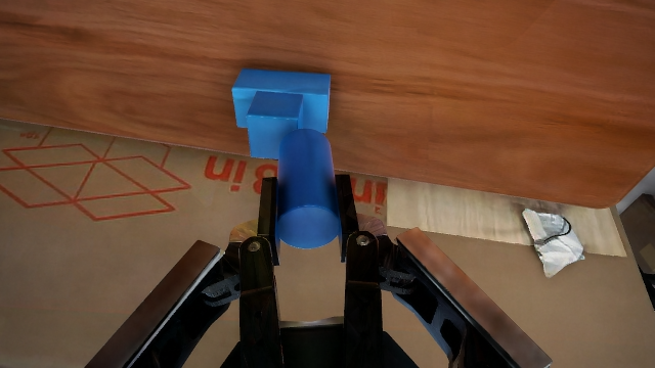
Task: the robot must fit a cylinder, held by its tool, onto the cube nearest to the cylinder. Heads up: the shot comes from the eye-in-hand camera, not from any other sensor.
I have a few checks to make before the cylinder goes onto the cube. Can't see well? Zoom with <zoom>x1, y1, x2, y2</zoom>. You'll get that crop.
<zoom>190, 80, 420, 310</zoom>
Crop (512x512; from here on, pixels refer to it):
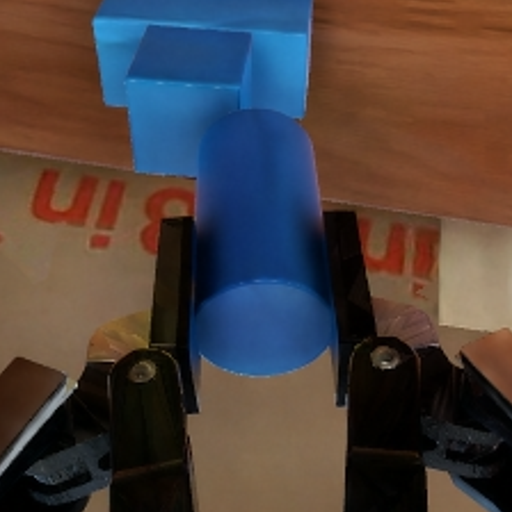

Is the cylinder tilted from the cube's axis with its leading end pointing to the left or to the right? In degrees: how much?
7 deg left

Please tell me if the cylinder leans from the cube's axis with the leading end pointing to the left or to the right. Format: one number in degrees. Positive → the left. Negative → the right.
7

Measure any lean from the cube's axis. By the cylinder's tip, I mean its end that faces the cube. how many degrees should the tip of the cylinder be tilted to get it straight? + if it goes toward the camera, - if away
+3°

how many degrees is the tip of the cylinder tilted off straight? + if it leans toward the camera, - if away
-3°

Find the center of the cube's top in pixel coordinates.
[184, 132]

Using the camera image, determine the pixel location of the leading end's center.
[255, 155]

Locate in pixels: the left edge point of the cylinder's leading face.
[198, 145]

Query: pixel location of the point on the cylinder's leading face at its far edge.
[244, 199]

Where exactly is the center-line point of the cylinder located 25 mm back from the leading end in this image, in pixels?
[258, 217]

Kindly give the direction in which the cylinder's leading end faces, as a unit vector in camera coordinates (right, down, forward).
[-0.07, -0.66, 0.75]

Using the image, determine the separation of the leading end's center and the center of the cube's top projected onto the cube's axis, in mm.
4

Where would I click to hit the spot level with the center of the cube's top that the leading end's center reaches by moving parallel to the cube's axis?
[257, 146]

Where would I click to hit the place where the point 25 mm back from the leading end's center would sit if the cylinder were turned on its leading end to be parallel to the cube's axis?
[244, 218]

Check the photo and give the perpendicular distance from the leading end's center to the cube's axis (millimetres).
19
